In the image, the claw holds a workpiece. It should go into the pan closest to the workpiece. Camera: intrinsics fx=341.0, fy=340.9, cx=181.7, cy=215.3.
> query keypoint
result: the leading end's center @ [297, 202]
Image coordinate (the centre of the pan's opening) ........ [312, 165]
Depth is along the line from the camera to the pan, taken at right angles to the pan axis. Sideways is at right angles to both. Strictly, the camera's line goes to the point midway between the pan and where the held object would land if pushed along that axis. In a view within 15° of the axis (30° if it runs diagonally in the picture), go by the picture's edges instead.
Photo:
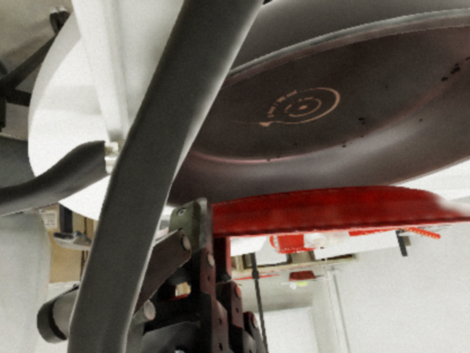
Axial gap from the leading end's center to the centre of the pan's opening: 3.21 cm
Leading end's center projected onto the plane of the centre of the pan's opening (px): [290, 164]
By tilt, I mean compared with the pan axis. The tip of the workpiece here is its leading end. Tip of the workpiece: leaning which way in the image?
Right
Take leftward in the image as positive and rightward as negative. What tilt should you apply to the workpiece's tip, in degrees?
5.1°
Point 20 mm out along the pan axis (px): [316, 188]
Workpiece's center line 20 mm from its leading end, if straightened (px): [301, 227]
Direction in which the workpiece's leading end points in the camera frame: [-0.06, -1.00, 0.08]
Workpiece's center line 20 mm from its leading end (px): [299, 227]
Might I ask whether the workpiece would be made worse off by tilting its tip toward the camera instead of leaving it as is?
Yes
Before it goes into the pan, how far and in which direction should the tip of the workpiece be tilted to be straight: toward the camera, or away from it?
7.3° away from the camera
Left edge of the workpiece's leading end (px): [205, 211]
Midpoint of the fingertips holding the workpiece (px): [200, 219]
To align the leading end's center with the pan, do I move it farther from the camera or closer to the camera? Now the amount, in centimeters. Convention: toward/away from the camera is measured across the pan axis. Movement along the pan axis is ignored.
Can't tell exactly from this view: probably between 0.90 cm farther and 2.20 cm farther. A closer look or another angle would help.
